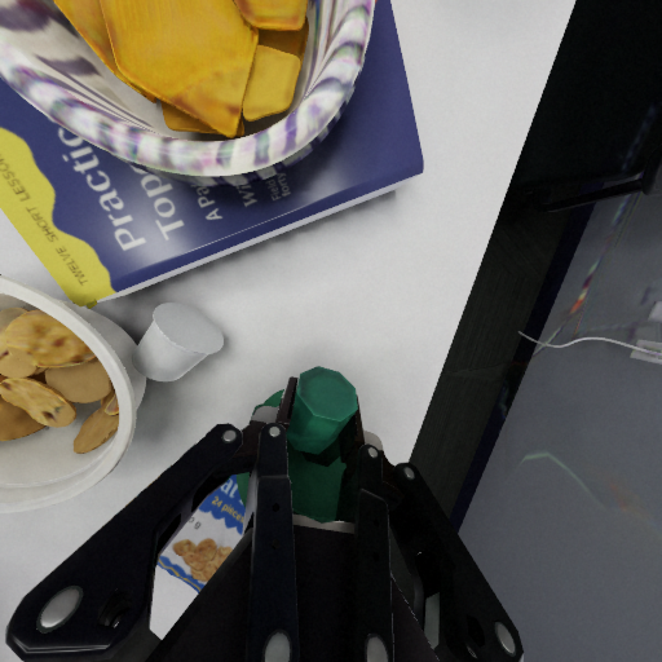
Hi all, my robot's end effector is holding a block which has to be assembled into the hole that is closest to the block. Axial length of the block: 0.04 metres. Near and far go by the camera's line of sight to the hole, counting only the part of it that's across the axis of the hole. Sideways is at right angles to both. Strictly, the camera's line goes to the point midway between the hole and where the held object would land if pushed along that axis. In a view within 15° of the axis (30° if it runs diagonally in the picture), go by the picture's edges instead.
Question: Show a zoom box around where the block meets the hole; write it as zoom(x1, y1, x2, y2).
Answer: zoom(240, 370, 370, 500)
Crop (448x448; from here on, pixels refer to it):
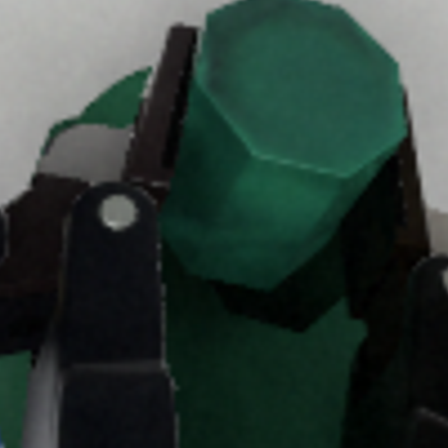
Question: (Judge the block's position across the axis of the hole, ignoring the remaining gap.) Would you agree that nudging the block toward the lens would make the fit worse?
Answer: Yes
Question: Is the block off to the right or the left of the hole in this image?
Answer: The left
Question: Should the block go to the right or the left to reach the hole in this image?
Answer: The right
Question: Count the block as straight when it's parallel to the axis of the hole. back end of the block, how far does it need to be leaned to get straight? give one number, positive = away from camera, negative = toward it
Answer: +8°
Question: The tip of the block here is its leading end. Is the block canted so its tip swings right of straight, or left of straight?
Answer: Right
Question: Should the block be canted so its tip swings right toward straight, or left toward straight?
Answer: Left
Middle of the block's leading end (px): (238, 190)
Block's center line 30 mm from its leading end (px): (285, 100)
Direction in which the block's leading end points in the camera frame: [-0.34, 0.78, 0.53]
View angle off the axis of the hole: 41°
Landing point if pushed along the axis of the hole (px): (217, 219)
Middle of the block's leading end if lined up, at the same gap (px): (291, 203)
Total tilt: 10°
